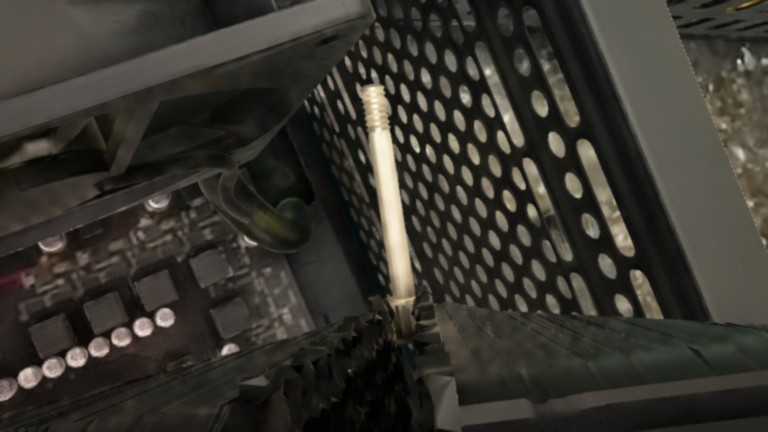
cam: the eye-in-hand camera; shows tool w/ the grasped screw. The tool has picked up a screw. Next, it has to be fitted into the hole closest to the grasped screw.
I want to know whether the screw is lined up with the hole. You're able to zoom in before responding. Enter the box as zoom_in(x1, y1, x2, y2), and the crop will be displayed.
zoom_in(180, 0, 610, 430)
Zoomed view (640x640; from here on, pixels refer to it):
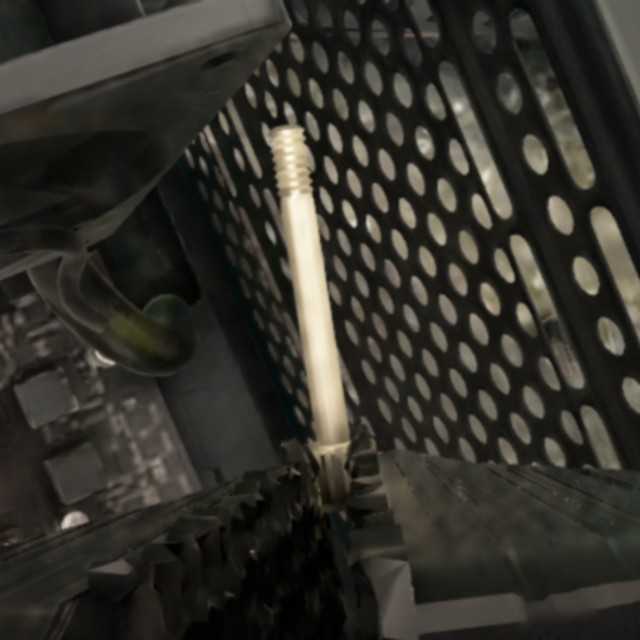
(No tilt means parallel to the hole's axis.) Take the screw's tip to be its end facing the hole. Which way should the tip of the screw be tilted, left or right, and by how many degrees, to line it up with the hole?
Left, 14 degrees
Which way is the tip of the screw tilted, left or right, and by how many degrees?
Right, 14 degrees
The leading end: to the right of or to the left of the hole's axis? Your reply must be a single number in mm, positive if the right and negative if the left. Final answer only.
+3
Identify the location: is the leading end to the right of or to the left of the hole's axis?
right
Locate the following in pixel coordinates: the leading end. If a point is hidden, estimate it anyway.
(285, 126)
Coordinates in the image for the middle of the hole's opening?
(219, 59)
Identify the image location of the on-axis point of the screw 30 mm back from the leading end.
(334, 442)
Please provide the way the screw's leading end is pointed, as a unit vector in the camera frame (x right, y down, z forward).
[-0.15, -0.99, -0.03]
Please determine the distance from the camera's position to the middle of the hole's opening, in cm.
11.2 cm
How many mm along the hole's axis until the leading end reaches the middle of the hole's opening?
8 mm
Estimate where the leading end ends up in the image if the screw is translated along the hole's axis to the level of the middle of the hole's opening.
(249, 43)
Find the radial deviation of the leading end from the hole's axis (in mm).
4 mm
